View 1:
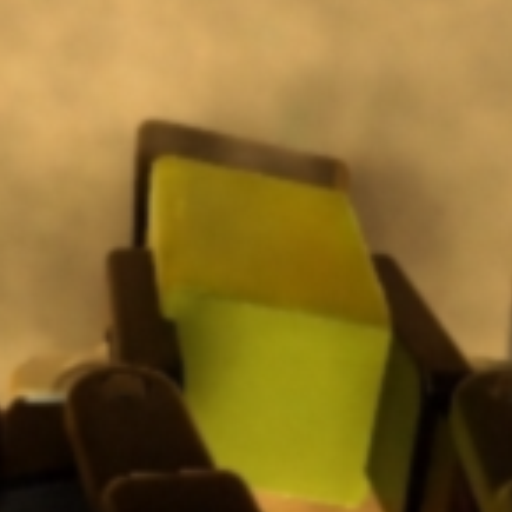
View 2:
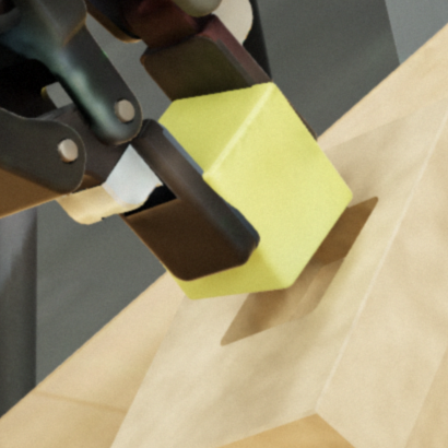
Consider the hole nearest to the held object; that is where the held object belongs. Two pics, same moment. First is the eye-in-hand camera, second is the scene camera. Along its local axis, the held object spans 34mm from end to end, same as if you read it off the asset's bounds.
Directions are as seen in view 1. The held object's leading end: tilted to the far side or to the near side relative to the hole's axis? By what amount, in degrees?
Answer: 13° to the near side
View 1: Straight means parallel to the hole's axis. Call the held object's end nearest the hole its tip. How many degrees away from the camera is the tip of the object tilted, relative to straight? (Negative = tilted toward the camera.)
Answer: -13°
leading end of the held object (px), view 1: (242, 256)
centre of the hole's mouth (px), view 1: (237, 240)
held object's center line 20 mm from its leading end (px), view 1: (258, 337)
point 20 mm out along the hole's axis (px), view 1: (250, 285)
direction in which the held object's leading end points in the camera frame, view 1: [0.05, -0.50, 0.87]
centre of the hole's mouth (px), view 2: (298, 271)
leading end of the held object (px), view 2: (271, 248)
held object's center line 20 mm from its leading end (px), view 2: (223, 182)
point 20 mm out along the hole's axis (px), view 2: (235, 213)
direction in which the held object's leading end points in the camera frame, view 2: [0.53, 0.69, 0.50]
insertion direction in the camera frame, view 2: [0.70, 0.62, 0.35]
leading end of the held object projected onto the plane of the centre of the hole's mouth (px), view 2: (297, 272)
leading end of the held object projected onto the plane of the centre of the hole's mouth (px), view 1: (236, 239)
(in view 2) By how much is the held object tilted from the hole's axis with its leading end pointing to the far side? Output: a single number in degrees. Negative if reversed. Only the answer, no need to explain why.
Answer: 9
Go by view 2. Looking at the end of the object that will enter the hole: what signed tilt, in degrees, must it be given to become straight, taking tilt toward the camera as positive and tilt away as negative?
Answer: 9°
